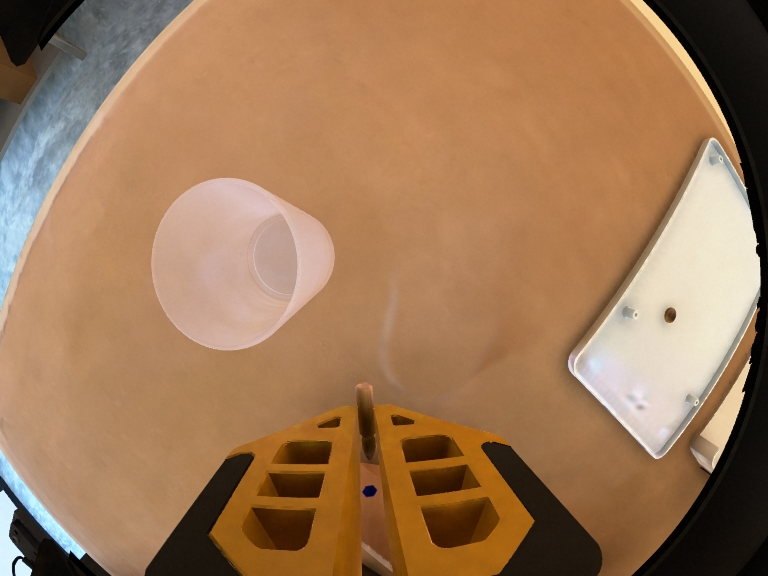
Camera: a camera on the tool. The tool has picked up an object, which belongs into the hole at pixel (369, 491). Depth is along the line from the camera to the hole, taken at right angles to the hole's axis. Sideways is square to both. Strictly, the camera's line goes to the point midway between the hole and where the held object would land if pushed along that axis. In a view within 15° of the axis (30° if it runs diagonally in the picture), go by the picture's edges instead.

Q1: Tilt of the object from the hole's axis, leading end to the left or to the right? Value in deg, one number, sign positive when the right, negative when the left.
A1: -13
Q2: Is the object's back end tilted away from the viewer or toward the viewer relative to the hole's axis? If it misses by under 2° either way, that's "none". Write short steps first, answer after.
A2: Leading end at x=370, y=458
20 mm back along its center line: x=364, y=401
If it were straight, that would be at x=351, y=415
The difference has a component of 9.8 px away from the viewer
At about 2.72 px/mm, that's 9.8 / 2.72 = 3.6 mm
Its back end leans asin(3.6 / 20) = 10° that way, so its leading end points toward the viewer
So: Away
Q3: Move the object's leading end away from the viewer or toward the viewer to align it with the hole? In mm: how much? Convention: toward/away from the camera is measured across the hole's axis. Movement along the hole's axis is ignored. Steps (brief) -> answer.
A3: Leading end at x=370, y=458, hole at x=369, y=491
Gap along the axis ≈ 32.1 mm
Pushed straight in, it lands at x=391, y=505
Its miss has a component of 21.5 px toward the viewer
Scale that way ≈ 2.28 px/mm
Offset = 21.5 / 2.28 = 9.4 mm
So: Away, 9.4 mm
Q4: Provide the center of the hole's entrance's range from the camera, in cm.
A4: 13.9 cm
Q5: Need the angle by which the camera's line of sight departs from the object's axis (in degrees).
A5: 49°
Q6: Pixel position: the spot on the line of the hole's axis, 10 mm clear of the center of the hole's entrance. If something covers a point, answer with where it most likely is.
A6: x=363, y=478
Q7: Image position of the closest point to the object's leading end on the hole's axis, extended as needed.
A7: x=345, y=442
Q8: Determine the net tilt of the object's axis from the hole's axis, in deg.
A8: 17°
